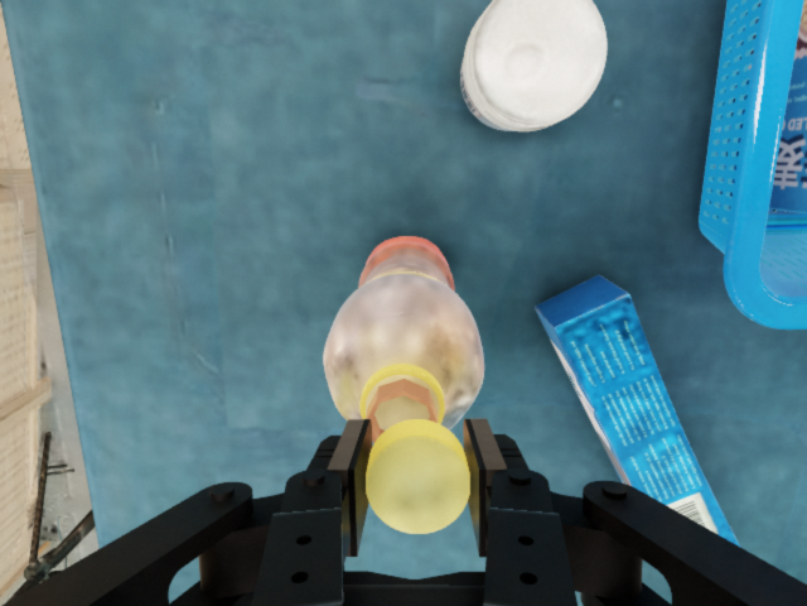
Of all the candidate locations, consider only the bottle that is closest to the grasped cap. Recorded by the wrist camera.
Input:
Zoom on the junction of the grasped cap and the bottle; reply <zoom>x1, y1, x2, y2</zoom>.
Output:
<zoom>330, 320, 530, 520</zoom>
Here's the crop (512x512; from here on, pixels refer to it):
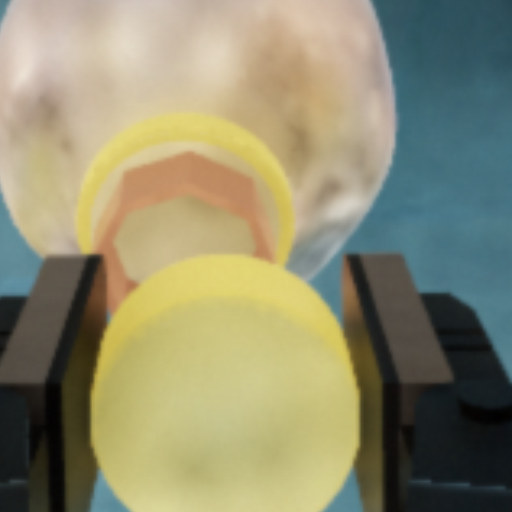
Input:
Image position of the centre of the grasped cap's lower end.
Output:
(223, 369)
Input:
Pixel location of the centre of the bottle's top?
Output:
(183, 269)
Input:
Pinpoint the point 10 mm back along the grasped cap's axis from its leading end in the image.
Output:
(224, 410)
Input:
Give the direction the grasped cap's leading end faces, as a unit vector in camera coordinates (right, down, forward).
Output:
[0.01, -0.13, 0.99]
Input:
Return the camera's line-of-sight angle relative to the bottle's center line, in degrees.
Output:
30 deg
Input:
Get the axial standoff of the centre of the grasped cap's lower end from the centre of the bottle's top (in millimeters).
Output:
15.5 mm
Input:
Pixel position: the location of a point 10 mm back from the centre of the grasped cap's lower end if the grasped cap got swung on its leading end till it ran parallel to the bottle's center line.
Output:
(224, 422)
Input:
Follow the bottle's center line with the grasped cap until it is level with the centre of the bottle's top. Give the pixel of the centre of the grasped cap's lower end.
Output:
(222, 298)
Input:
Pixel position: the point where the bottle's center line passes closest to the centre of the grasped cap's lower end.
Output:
(181, 336)
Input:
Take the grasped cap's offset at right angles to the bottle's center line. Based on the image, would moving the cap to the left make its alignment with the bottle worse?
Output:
No
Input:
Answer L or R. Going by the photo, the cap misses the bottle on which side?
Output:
R
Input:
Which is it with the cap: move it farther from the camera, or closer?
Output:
Move it closer to the camera, 4.3 mm.
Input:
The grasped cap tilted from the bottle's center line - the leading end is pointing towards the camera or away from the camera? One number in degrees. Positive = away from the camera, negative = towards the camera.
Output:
+8
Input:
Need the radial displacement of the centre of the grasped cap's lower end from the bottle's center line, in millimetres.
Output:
6.6 mm
